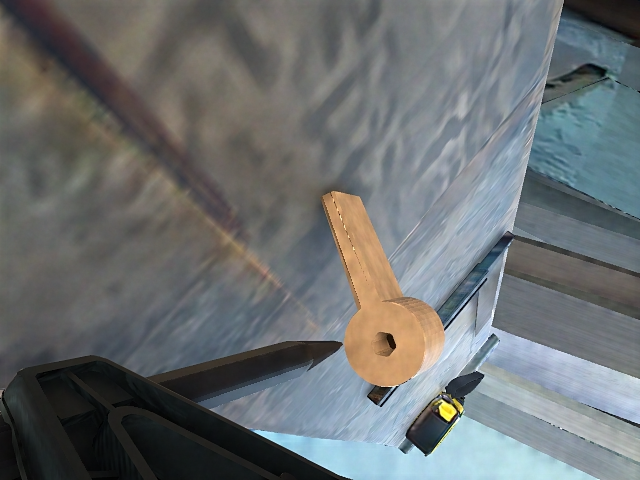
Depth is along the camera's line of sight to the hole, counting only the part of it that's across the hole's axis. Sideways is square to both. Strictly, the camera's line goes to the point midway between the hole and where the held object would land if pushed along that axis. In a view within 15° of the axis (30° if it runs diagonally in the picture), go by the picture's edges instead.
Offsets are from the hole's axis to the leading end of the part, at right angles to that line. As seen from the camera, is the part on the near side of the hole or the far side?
far

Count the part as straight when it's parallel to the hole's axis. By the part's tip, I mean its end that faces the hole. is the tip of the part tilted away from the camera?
no

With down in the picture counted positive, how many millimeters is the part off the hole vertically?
-3.2 mm

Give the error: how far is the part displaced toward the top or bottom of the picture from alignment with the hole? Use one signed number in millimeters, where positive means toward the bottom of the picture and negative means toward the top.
-3.2 mm

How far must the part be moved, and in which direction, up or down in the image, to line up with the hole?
3.2 mm down
